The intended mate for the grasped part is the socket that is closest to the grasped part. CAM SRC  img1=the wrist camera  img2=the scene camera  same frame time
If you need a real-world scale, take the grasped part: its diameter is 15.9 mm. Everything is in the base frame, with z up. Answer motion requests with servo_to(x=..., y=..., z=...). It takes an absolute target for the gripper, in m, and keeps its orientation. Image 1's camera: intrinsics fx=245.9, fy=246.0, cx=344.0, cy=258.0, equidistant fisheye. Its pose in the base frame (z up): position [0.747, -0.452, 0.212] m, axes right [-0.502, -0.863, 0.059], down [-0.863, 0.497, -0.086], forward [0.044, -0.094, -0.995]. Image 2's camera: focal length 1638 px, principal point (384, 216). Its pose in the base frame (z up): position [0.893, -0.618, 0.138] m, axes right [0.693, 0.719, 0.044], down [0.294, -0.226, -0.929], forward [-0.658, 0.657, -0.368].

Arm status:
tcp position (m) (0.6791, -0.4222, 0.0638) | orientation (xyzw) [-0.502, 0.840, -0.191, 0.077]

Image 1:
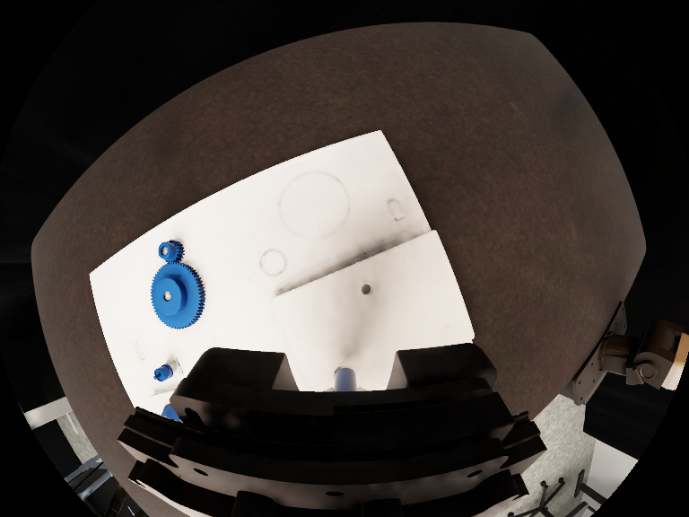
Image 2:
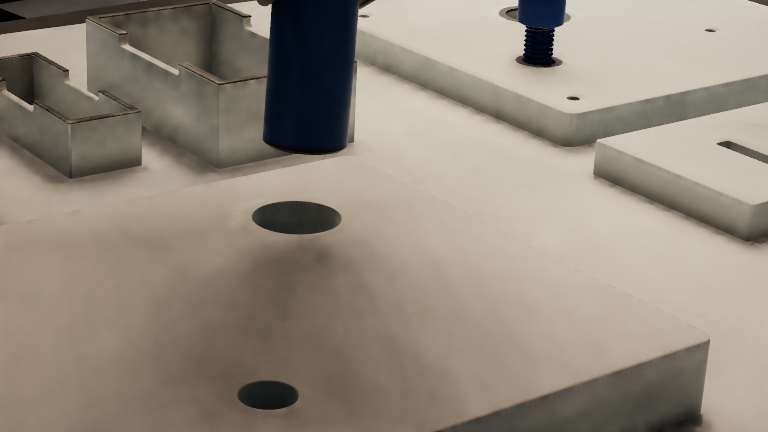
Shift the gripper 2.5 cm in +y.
servo_to(x=0.6791, y=-0.3972, z=0.0638)

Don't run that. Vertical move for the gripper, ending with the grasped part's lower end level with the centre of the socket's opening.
servo_to(x=0.6791, y=-0.4222, z=0.0472)
